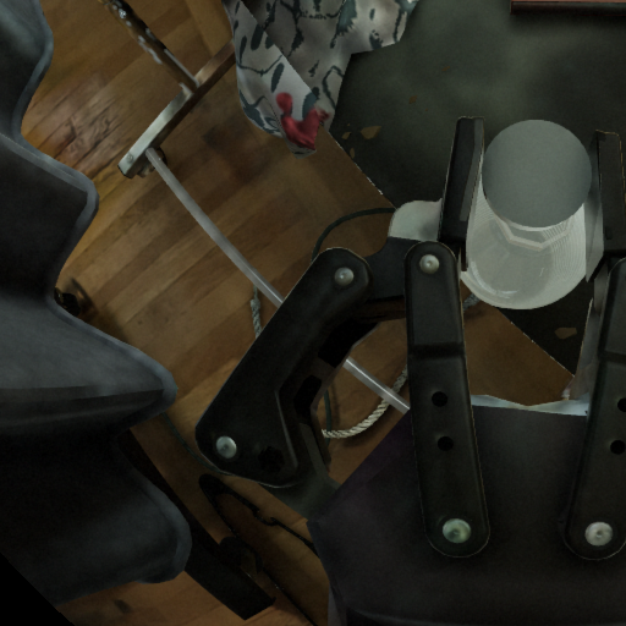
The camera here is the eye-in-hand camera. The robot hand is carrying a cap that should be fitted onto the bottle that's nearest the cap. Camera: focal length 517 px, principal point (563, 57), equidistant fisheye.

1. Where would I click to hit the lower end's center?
(533, 180)
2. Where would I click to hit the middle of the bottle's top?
(536, 206)
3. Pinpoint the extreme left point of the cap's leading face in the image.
(481, 177)
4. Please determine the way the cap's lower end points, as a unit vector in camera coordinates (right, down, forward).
[-0.14, 0.40, 0.91]
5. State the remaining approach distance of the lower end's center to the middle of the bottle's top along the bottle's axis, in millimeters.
Can't tell exactly when looking along the axis: about 0 to 9 mm. A look from the side would settle it.
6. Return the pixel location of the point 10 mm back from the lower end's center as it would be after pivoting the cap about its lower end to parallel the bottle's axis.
(536, 171)
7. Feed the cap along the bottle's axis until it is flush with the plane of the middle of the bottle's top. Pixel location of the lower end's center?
(532, 183)
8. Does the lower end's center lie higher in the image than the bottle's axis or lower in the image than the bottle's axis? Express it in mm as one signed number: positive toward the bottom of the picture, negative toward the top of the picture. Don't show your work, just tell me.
-7
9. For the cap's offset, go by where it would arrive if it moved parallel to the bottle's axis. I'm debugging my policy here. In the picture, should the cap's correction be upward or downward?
Downward
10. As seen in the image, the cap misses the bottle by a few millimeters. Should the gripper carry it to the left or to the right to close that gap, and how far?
To the right, 1 mm
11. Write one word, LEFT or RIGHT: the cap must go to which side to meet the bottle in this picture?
RIGHT
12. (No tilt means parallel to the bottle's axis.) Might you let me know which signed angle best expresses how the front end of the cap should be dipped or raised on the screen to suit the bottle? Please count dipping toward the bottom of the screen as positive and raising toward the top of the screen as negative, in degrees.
+3.8°
